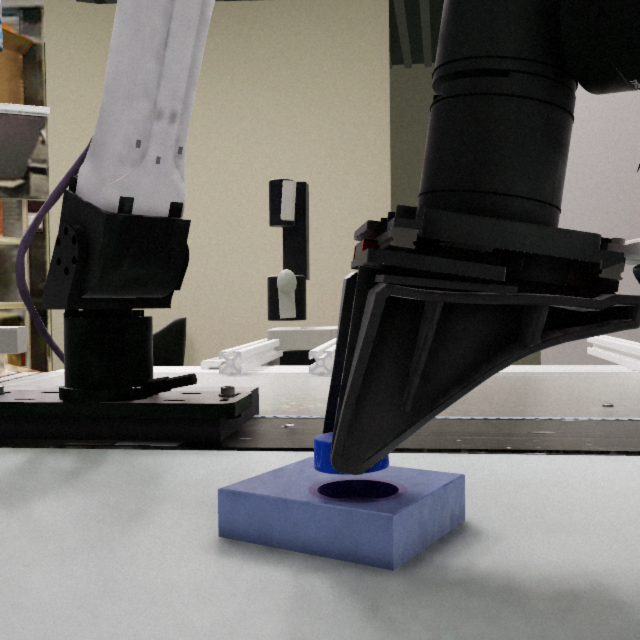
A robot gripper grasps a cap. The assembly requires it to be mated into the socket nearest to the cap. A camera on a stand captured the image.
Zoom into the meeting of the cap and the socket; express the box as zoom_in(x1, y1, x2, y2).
zoom_in(270, 380, 450, 560)
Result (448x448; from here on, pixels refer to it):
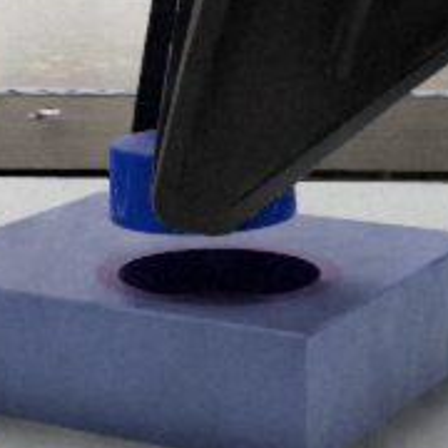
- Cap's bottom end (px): (203, 214)
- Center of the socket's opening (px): (218, 272)
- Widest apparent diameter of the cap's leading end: 187 px
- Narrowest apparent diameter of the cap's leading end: 41 px
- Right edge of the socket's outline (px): (320, 272)
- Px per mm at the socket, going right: 6.1
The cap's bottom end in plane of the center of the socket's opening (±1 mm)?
No
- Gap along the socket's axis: 9.6 mm
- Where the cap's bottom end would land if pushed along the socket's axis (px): (204, 272)
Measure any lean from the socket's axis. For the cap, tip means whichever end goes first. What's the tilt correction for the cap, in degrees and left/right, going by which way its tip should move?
2° left
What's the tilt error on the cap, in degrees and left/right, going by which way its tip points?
2° right
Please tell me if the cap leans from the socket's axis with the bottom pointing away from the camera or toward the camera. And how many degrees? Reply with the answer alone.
0 degrees
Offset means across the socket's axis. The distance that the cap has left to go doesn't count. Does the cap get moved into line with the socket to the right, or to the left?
right
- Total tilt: 2 degrees
